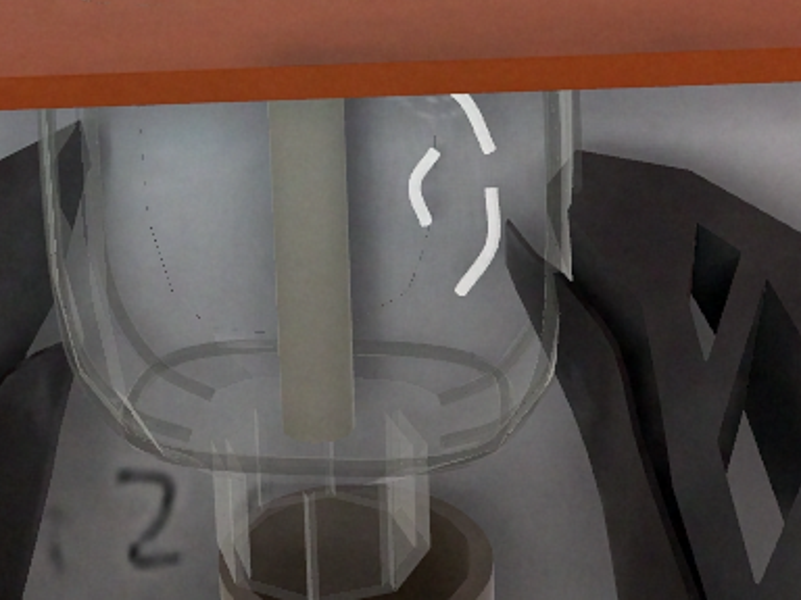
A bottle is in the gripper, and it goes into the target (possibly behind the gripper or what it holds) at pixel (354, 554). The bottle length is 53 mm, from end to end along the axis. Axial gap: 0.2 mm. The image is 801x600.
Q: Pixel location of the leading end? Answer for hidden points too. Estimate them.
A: (322, 544)
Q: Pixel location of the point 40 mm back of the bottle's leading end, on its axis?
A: (305, 128)
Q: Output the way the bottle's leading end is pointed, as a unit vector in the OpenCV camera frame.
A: [0.04, 0.99, 0.16]
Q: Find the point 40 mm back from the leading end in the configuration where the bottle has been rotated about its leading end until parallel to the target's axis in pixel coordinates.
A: (304, 129)
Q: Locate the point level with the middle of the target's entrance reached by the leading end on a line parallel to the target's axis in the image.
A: (322, 546)
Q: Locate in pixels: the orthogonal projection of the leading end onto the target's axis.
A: (354, 553)
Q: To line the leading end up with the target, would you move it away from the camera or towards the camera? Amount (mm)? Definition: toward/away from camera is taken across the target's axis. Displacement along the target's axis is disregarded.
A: Towards, 1.6 mm
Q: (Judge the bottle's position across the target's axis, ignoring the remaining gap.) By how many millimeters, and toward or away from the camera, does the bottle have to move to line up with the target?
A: 1.6 mm toward the camera.
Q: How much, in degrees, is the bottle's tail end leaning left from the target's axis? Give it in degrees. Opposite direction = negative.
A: 0
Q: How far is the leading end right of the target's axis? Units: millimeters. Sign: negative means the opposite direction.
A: -2.9
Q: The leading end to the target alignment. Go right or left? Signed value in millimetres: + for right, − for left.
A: +2.9
